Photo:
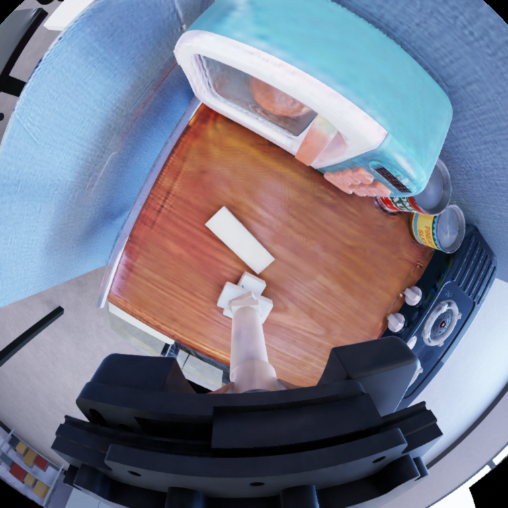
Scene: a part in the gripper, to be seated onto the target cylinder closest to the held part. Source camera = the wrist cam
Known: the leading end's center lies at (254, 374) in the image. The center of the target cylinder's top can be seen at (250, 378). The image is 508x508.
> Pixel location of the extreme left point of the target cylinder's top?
(229, 379)
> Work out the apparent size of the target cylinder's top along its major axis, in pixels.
41 px
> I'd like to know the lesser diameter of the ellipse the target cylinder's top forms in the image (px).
28 px
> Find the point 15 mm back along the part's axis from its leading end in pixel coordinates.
(255, 388)
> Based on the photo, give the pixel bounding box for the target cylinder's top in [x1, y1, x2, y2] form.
[230, 363, 270, 391]
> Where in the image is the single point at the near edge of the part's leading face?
(254, 359)
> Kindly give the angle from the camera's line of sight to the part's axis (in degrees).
39.9°
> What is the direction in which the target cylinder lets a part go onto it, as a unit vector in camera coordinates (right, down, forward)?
[-0.04, -0.25, 0.97]
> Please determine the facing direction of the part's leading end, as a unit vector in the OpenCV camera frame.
[-0.03, -0.18, 0.98]
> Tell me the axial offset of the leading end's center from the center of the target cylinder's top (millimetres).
2 mm
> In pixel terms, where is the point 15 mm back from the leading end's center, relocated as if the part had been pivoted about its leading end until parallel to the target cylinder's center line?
(255, 389)
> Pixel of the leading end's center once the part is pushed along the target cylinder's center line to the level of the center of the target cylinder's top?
(254, 373)
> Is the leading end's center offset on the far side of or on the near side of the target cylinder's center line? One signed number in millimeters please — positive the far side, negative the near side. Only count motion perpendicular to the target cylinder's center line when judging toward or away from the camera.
-6
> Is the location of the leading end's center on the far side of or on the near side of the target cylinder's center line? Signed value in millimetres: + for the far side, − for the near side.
-6
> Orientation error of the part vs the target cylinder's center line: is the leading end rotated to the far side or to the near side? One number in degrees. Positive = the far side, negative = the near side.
3.7
